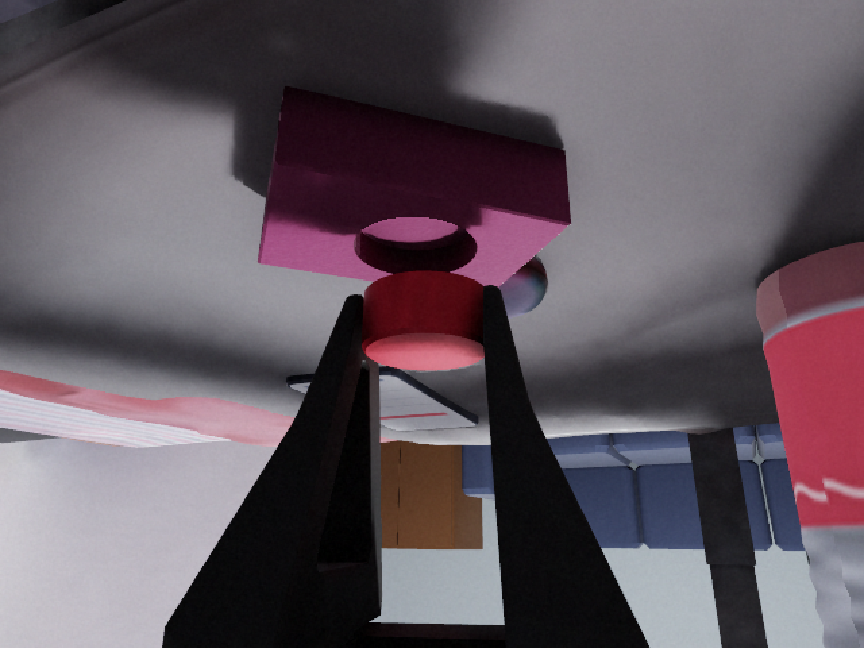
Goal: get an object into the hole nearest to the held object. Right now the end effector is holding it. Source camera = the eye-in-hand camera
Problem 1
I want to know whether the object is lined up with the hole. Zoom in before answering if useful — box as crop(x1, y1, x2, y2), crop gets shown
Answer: crop(290, 140, 590, 440)
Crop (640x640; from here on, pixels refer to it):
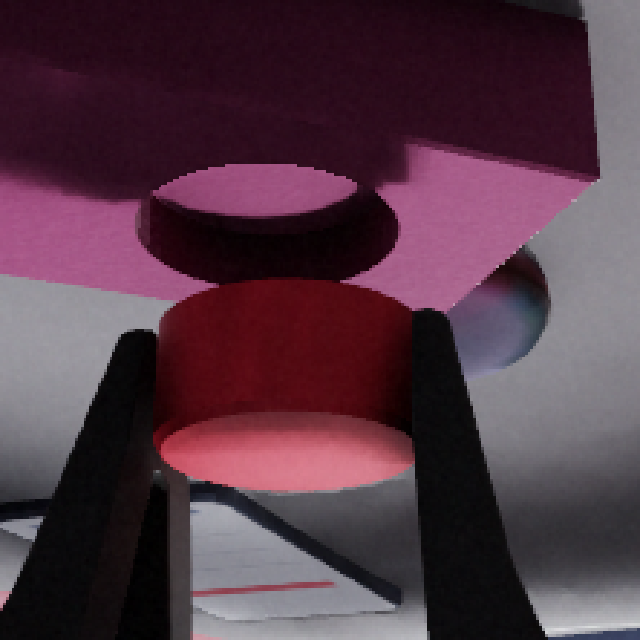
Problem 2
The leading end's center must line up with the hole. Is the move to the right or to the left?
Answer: Left
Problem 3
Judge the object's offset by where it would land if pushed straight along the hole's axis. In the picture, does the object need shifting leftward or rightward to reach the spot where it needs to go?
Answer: It needs shifting leftward.
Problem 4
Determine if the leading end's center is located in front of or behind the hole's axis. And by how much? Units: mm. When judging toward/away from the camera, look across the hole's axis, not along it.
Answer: 5.3 mm in front
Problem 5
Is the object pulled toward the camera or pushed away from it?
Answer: pulled
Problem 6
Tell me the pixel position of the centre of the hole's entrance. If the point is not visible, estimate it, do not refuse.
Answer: (267, 233)
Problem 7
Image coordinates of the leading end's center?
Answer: (290, 336)
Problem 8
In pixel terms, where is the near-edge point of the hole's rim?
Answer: (267, 163)
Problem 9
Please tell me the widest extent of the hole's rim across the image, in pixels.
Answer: 265
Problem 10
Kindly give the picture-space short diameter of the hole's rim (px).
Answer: 126
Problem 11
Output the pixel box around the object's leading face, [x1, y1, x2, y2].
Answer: [158, 278, 424, 384]
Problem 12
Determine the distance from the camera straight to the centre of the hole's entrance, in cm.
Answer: 15.1 cm
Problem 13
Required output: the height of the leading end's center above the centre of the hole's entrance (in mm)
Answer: 15.9
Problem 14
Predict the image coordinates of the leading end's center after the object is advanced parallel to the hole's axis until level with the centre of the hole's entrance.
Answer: (292, 212)
